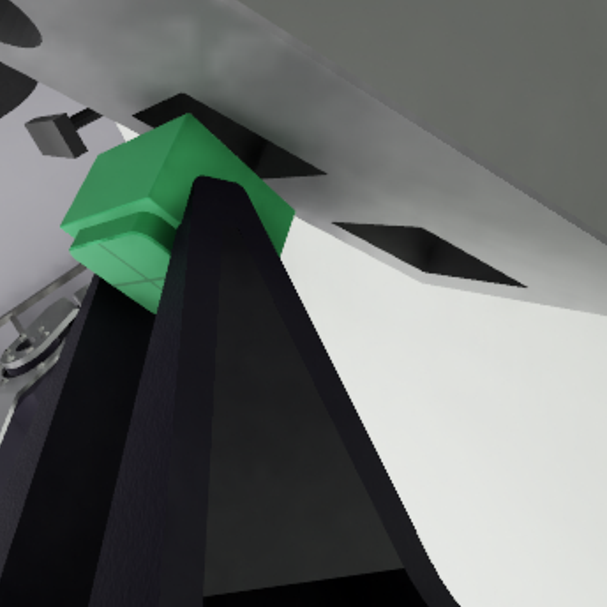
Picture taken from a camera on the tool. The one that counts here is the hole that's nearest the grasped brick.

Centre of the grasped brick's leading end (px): (193, 182)
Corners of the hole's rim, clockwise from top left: (130, 115), (182, 91), (329, 174), (250, 179)
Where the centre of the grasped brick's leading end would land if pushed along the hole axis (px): (212, 137)

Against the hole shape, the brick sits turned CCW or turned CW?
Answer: CW

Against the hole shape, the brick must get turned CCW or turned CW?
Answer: CCW

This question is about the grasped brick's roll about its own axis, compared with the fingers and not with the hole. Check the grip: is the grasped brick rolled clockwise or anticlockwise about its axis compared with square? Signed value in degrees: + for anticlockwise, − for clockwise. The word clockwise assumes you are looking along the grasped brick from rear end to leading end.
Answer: -10.4

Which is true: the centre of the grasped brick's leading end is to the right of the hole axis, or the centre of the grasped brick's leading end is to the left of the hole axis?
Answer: Left

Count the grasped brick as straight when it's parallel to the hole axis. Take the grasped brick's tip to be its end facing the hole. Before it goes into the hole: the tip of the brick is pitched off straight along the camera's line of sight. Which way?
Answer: Away from the lens

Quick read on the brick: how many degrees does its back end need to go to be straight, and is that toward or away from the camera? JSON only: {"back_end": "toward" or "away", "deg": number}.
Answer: {"back_end": "away", "deg": 21.0}
